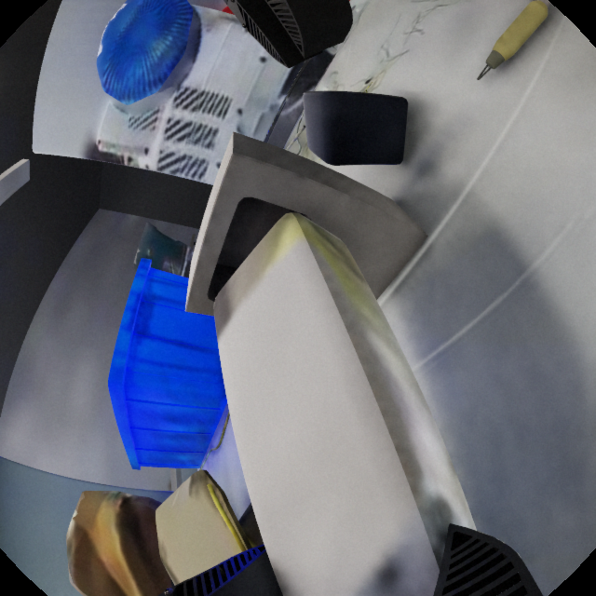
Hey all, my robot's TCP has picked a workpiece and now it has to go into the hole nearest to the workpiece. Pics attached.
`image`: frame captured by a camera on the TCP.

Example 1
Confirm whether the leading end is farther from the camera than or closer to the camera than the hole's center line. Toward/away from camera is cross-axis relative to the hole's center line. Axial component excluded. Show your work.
Leading end at [273, 267], hole at [254, 261]
Gap along the axis ≈ 10.2 mm
Pushed straight in, it lands at [270, 253]
Its miss has a component of 5.3 px closer to the camera
Scale that way ≈ 1.72 px/mm
Offset = 5.3 / 1.72 = 3.1 mm
Final answer: Closer

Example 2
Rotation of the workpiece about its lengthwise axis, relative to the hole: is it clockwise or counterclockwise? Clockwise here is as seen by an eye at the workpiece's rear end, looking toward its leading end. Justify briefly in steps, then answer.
Across its leading end, its midline runs from [240, 302] to [314, 224]
Matched to the hole, that would run from [252, 304] to [301, 219]
So it's rolled about 14° clockwise
Final answer: Clockwise

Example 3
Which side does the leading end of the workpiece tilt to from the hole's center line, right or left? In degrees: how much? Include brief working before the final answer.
Leading end at [273, 267]
50 mm back along its center line: [307, 376]
If it were straight, that would be at [297, 370]
The difference has a component of 10.1 px right
At about 3.13 px/mm, that's 10.1 / 3.13 = 3.2 mm
Its rear end leans asin(3.2 / 50) = 4° that way, so its leading end points left
Final answer: 4° left

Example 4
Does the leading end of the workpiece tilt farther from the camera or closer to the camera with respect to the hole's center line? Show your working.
If it were straight, the workpiece would be seen about 40° from end-on
It's seen about 48° from end-on
Its rear end leans 48 - 40 = 8° farther from the camera, so its leading end points closer to the camera
Final answer: Closer

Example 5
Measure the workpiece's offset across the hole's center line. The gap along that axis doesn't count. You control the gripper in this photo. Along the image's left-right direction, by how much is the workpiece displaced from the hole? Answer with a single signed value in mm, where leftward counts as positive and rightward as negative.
-7.8 mm

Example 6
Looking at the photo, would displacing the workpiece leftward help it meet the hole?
Yes

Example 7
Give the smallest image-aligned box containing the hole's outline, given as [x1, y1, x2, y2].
[205, 194, 315, 310]

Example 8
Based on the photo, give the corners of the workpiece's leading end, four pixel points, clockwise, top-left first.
[286, 208], [338, 238], [265, 308], [213, 295]

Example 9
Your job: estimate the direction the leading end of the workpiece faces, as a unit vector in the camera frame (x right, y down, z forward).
[-0.28, -0.78, 0.56]

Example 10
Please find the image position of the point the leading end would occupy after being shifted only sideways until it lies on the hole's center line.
[256, 276]
